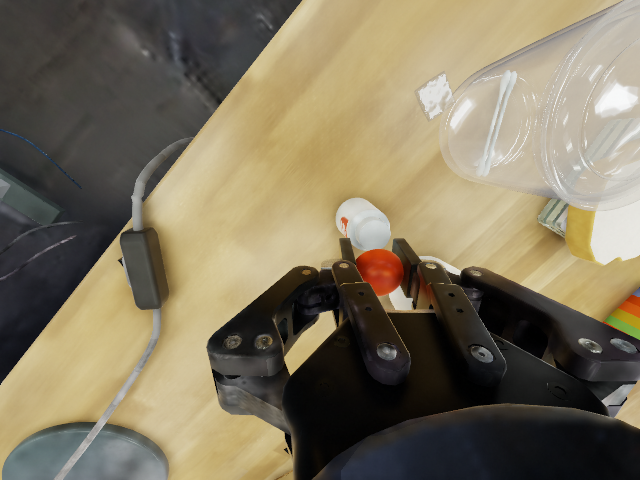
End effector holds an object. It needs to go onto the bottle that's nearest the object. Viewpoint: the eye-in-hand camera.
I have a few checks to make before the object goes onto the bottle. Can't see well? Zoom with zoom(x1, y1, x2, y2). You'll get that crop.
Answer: zoom(320, 200, 430, 310)
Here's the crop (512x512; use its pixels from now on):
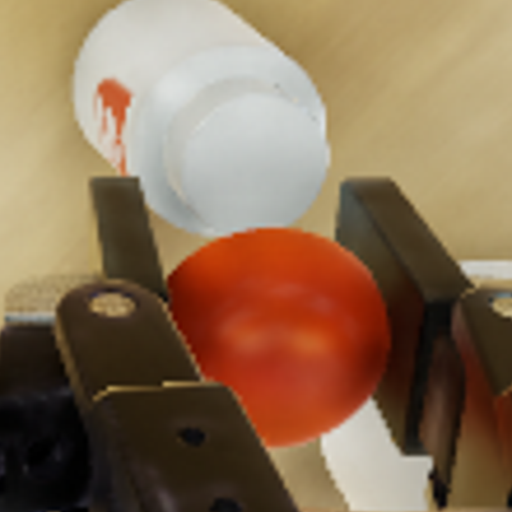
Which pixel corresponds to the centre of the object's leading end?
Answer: (262, 325)
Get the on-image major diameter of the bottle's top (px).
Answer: 157 px
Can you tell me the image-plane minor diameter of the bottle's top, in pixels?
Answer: 139 px
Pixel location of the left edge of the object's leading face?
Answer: (146, 322)
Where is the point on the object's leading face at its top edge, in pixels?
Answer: (275, 224)
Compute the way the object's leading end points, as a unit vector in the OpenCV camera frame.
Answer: [0.02, -0.47, 0.89]
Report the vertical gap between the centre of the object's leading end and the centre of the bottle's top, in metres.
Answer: 0.022 m
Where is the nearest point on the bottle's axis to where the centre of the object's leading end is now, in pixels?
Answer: (316, 224)
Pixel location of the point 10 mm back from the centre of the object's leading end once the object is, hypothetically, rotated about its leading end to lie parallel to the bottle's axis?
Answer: (290, 362)
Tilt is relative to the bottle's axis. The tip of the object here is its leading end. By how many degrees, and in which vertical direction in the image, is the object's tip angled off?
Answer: 8° up
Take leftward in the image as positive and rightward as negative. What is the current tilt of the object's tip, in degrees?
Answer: -8°
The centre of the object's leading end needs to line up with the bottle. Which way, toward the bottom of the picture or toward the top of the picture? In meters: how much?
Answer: up, 0.014 m
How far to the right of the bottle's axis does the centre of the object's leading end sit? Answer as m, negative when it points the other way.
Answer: -0.006
